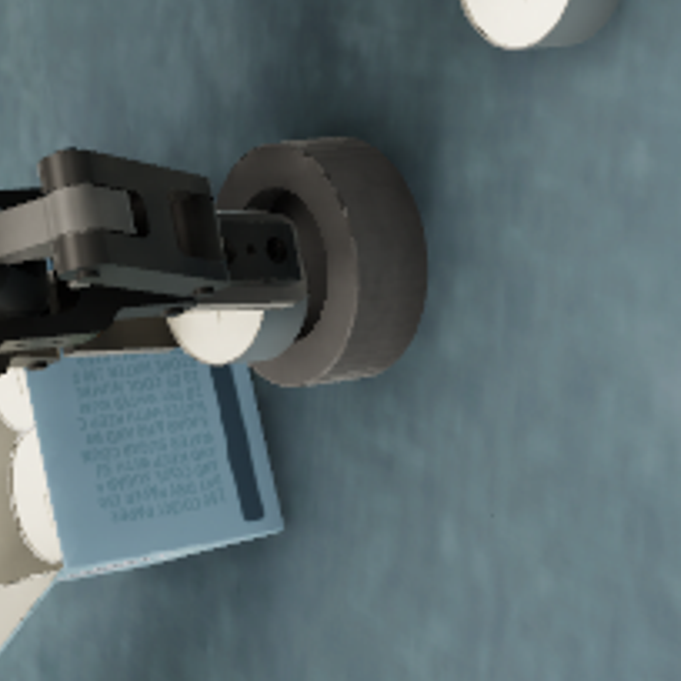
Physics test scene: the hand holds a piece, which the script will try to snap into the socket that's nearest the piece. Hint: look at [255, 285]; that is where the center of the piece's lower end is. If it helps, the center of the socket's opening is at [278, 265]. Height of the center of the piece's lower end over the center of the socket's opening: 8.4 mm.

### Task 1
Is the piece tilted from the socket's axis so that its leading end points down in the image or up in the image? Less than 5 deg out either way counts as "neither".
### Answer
neither
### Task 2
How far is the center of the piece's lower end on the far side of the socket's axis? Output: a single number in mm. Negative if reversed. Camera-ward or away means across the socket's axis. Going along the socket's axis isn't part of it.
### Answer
-1
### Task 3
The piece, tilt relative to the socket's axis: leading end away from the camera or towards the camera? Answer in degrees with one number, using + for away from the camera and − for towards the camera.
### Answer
8.1
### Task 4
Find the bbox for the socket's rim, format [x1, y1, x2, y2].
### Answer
[232, 187, 327, 343]
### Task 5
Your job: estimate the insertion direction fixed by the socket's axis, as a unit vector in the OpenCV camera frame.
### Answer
[0.88, -0.11, 0.46]
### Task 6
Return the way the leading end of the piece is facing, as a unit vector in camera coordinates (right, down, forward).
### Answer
[0.81, -0.07, 0.58]
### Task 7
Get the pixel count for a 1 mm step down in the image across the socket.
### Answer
4.0
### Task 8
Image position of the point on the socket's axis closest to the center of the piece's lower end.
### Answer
[251, 269]
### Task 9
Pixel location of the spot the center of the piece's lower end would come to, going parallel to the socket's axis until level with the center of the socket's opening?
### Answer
[282, 281]
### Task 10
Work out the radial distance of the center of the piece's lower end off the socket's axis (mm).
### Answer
4 mm
